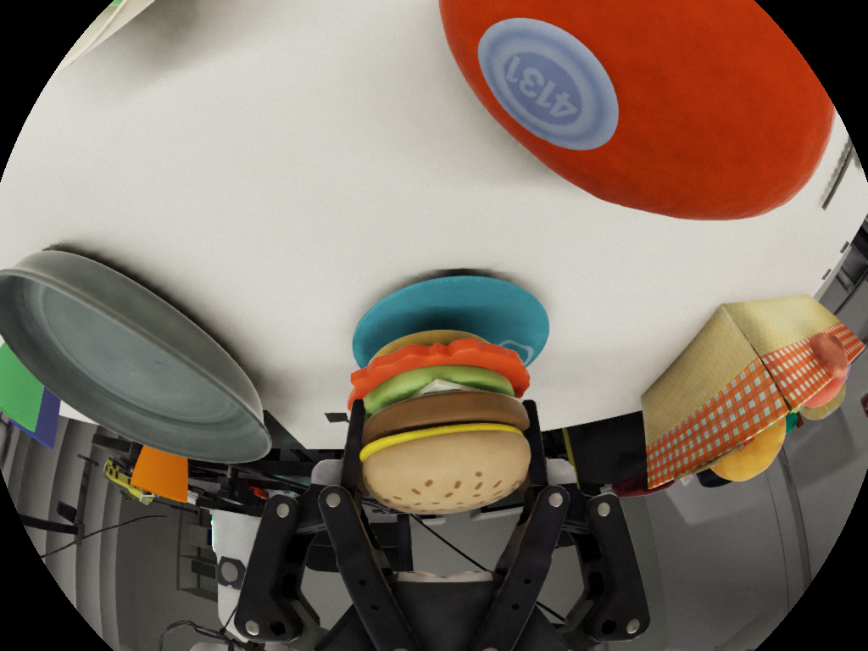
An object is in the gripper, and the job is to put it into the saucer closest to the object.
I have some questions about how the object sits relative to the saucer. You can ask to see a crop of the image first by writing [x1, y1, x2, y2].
[210, 140, 590, 520]
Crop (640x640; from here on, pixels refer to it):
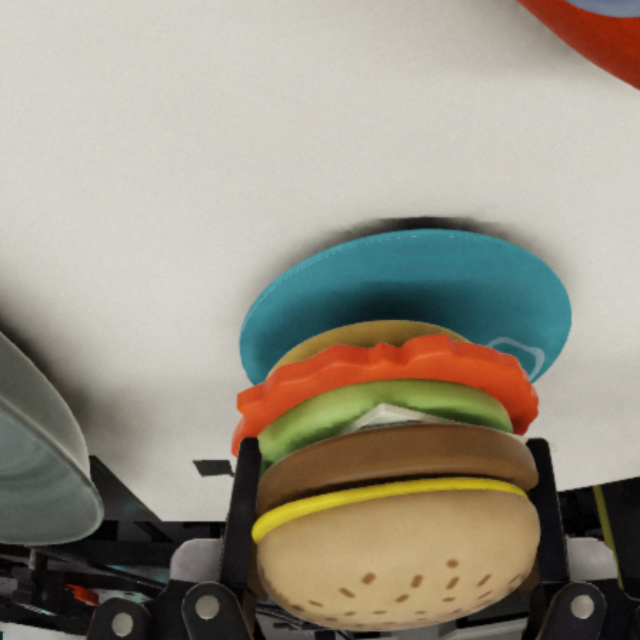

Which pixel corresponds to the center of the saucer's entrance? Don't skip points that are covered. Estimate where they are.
(412, 355)

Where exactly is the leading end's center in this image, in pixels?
(375, 384)

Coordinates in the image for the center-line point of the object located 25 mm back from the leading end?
(386, 466)

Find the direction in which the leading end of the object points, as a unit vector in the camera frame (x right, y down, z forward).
[-0.11, -0.75, 0.65]

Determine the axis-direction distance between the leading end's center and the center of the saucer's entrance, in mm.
10.2

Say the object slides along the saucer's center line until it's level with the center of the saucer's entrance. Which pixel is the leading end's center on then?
(372, 353)

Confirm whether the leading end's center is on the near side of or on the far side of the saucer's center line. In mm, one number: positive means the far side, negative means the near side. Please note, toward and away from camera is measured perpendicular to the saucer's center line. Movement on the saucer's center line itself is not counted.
-3.7

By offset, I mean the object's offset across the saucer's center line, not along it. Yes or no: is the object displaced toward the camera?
Yes

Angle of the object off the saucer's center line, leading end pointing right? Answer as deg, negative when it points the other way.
-1

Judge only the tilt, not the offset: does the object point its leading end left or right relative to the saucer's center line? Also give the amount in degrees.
1 degree left

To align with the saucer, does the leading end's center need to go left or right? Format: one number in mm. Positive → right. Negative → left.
+11.4

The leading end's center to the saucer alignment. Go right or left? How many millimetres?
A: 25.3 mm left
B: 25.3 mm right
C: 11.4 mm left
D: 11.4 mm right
D

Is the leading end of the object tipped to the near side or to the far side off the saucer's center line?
Far side
